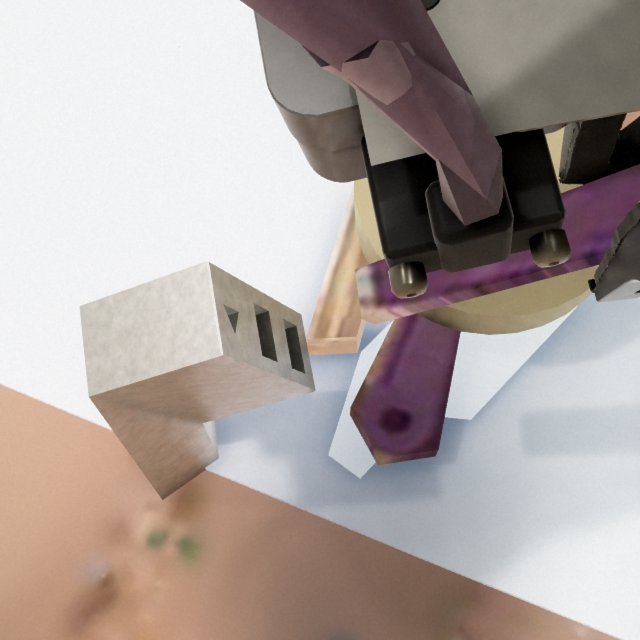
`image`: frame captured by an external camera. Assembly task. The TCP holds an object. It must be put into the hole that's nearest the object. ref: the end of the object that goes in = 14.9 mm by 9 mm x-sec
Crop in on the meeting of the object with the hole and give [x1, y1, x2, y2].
[190, 200, 490, 500]
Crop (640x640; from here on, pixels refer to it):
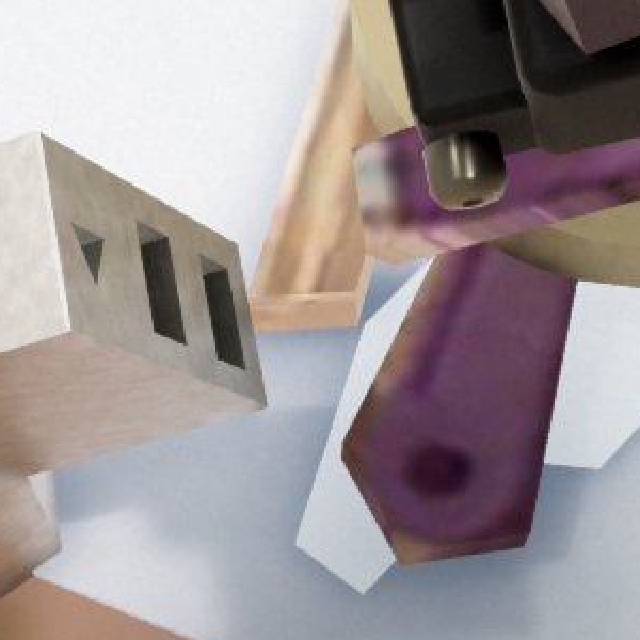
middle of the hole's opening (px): (161, 283)
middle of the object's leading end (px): (369, 208)
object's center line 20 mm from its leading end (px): (517, 162)
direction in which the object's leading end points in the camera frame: [-0.88, 0.27, 0.38]
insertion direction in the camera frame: [-0.90, 0.28, 0.32]
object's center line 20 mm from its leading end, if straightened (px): (520, 161)
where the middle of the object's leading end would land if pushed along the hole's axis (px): (153, 277)

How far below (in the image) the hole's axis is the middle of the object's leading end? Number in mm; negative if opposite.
-1

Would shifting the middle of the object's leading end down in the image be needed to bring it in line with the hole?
yes

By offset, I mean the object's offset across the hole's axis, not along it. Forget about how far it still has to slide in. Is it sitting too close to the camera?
Yes

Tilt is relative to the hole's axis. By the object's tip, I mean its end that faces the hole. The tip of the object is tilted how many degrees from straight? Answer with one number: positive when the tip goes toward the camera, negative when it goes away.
-4°

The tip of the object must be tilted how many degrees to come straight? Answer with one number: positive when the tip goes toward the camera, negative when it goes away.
+4°
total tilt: 4°
